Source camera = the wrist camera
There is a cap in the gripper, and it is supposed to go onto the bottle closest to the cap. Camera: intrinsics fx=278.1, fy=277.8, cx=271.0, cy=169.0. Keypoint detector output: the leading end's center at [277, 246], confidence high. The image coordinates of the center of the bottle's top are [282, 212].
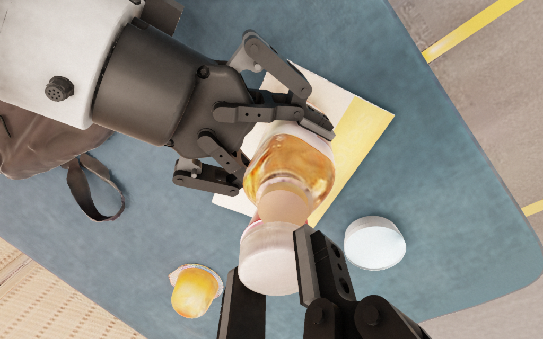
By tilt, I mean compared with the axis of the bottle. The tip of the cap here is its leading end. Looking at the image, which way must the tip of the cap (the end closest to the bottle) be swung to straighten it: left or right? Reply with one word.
right
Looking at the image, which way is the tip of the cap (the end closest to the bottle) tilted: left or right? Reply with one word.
left
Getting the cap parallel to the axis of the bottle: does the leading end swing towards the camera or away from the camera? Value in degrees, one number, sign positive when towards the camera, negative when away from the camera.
-6.7
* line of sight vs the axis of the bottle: 37.2°
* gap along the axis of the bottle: 30.5 mm
